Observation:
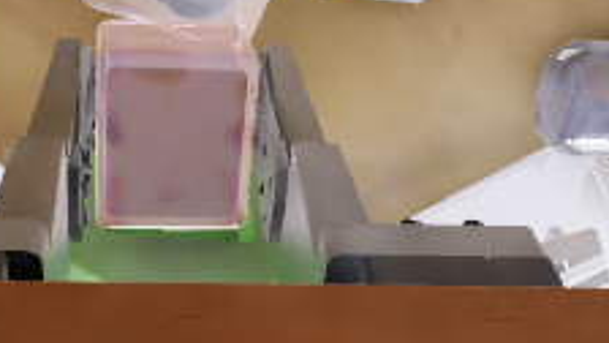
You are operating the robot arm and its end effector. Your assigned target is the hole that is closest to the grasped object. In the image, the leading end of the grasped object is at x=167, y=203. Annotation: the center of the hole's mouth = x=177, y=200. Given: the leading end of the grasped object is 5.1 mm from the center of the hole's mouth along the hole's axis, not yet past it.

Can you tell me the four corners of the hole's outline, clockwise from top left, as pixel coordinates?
x=105, y=160, x=244, y=172, x=256, y=243, x=101, y=232

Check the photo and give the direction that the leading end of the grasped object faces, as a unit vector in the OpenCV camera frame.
[-0.07, 0.91, 0.42]

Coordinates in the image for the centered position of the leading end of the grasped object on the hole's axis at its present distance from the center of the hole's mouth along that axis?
x=180, y=179

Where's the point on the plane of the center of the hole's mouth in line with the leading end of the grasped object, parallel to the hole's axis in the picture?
x=164, y=224

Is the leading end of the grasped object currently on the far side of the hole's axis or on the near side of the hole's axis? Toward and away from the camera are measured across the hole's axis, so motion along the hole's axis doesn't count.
near side

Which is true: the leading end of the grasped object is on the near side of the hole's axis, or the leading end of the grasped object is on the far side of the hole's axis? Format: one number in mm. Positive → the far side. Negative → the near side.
-9.4

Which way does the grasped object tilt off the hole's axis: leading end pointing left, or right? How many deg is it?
right, 4°

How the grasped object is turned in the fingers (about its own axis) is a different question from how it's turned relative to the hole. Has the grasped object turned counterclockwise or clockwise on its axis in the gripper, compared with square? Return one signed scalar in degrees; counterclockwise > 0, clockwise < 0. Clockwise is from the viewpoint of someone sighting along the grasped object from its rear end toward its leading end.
+3

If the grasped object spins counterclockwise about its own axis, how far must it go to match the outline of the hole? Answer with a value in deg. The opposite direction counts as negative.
-2

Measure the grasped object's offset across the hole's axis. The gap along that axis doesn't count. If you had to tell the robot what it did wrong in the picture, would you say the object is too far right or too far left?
I'd say it's too far left.

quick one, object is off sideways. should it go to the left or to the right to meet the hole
to the right

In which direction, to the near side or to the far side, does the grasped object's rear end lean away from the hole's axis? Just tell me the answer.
far side

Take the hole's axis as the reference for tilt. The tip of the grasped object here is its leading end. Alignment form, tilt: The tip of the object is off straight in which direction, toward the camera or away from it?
The tip is off straight by 7° toward the camera.
